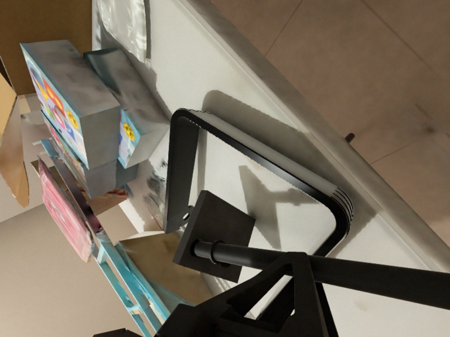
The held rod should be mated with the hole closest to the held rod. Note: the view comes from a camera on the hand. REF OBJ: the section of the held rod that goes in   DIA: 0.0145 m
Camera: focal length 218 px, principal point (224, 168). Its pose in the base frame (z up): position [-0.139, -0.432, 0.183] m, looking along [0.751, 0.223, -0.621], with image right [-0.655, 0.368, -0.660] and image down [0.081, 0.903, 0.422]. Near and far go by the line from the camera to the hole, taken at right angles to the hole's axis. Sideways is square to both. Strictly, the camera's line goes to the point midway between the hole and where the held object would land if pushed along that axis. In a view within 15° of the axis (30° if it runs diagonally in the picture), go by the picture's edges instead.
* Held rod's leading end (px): (200, 248)
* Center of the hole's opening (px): (197, 248)
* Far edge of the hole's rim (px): (204, 250)
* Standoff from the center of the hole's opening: 5.8 mm
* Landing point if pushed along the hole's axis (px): (196, 247)

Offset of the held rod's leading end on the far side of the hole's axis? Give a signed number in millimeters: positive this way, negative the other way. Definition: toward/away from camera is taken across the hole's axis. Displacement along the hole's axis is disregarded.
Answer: -1.5

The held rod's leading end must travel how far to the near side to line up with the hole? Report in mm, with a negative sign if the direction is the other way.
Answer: -1.5

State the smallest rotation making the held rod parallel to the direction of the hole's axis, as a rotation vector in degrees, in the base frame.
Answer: [0, 5, -2]

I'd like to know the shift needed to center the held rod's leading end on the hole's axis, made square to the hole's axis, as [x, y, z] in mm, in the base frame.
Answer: [0.0, 1.5, -0.6]

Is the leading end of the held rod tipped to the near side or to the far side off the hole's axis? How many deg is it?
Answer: Near side, 1°

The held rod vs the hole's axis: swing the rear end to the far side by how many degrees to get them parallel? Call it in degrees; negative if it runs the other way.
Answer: -1

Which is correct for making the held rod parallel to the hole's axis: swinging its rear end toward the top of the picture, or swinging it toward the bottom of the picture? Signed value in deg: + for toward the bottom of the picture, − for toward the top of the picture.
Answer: 5

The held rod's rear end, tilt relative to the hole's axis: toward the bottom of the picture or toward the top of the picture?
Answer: Up
